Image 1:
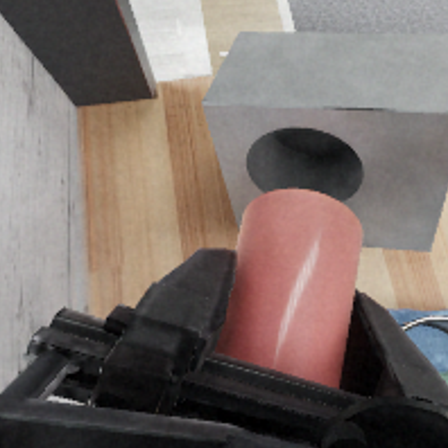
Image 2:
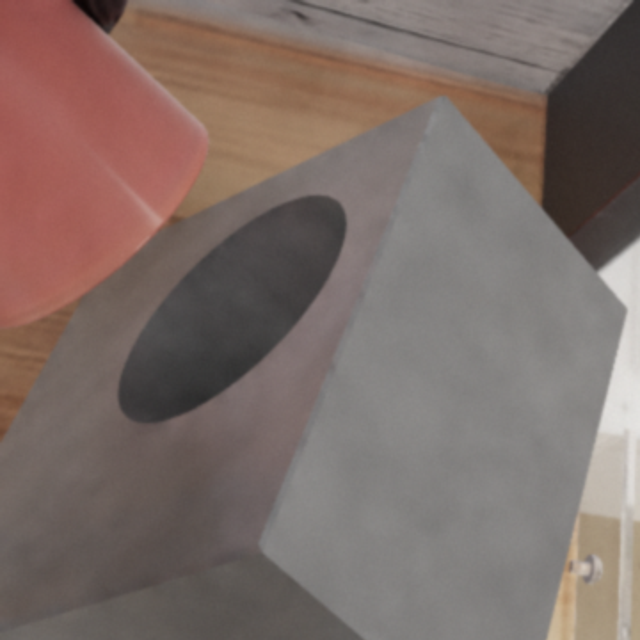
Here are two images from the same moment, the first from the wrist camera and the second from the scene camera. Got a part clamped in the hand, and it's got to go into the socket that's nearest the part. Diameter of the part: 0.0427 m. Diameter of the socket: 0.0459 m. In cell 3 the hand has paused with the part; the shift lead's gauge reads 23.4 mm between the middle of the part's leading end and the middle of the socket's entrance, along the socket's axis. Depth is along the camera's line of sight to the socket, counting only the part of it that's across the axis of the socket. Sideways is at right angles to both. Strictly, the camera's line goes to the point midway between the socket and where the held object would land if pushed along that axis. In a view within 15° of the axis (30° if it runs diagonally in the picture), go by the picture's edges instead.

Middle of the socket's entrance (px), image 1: [304, 171]
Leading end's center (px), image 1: [302, 230]
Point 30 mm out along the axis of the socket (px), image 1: [292, 238]
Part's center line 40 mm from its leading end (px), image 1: [279, 348]
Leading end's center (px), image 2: [93, 221]
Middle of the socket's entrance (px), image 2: [230, 304]
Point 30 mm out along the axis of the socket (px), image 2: [88, 169]
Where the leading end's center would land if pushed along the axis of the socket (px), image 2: [203, 324]
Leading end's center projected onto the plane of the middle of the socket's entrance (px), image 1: [310, 180]

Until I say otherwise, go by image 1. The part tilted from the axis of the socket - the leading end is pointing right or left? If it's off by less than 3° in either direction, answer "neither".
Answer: neither

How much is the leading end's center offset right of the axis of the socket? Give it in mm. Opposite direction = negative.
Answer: 3

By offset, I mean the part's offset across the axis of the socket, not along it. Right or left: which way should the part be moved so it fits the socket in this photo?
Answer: left

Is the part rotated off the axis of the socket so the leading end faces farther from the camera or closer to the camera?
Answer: Farther

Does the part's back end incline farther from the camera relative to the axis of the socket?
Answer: No

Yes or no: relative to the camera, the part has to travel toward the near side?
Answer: Yes

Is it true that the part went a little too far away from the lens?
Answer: Yes

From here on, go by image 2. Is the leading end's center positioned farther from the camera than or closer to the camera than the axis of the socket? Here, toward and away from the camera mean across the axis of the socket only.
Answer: Farther

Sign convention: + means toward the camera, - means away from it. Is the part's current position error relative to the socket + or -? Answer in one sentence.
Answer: The error is -.

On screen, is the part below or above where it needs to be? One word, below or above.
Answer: below
